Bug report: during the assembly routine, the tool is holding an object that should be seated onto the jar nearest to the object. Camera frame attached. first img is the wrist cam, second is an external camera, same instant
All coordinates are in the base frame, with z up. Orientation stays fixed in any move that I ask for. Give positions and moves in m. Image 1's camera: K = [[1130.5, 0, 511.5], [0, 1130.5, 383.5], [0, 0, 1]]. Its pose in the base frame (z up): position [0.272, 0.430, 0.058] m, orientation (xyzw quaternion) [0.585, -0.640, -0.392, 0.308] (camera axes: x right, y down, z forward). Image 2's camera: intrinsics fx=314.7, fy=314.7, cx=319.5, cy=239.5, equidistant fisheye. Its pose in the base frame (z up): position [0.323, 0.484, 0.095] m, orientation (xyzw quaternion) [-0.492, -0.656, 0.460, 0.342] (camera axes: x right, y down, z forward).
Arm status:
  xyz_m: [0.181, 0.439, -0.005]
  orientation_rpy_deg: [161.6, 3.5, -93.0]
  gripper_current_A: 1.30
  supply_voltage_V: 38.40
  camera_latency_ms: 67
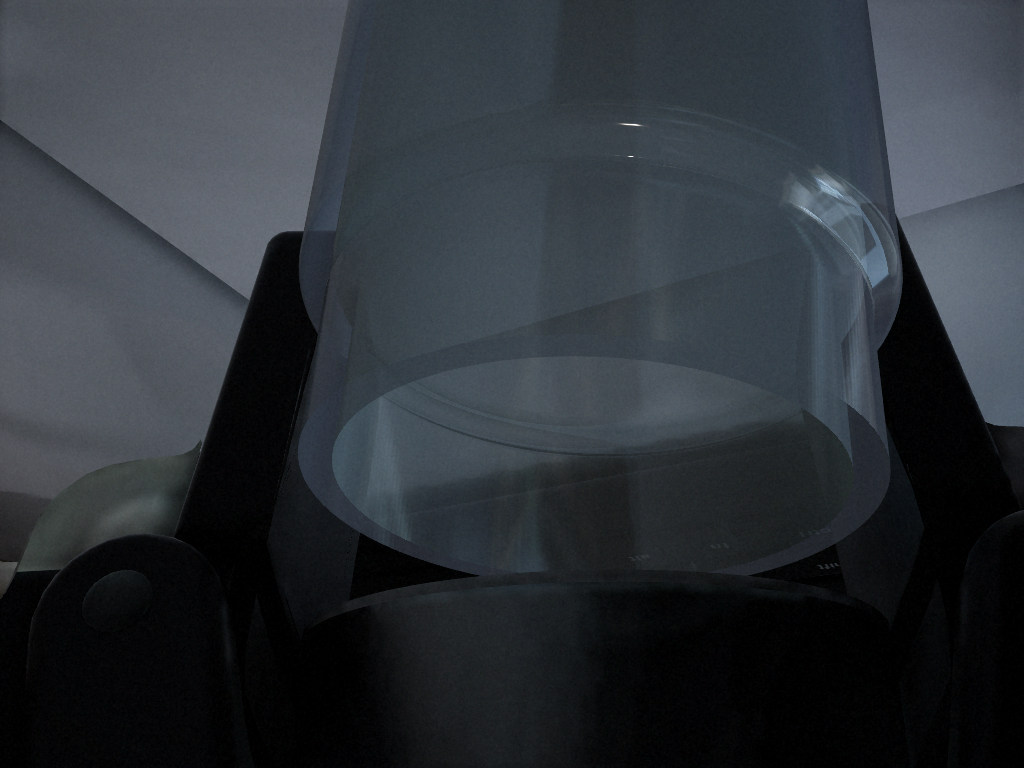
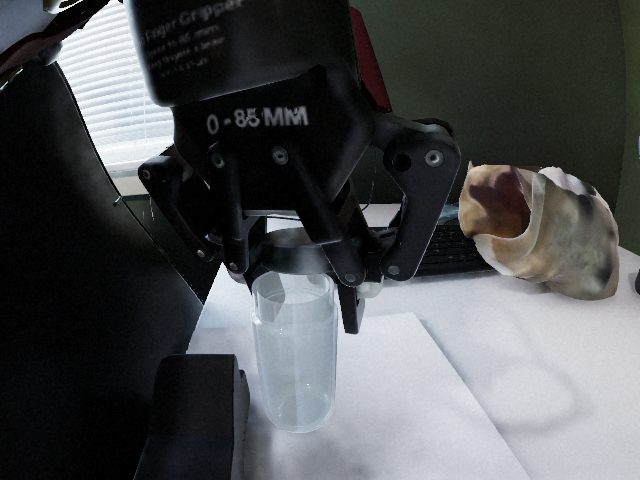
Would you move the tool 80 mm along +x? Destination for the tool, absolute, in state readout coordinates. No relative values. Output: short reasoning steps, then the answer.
Now at [0.181, 0.439, -0.005]
Move by [0.080, 0.000, 0.000]
x: 0.181 + 0.080 = 0.261
y: 0.439 + 0.000 = 0.439
z: -0.005 + 0.000 = -0.005
Final answer: [0.261, 0.439, -0.005]
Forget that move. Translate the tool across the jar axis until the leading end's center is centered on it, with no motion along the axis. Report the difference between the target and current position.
[0.018, -0.001, 0.000]
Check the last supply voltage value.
38.40 V
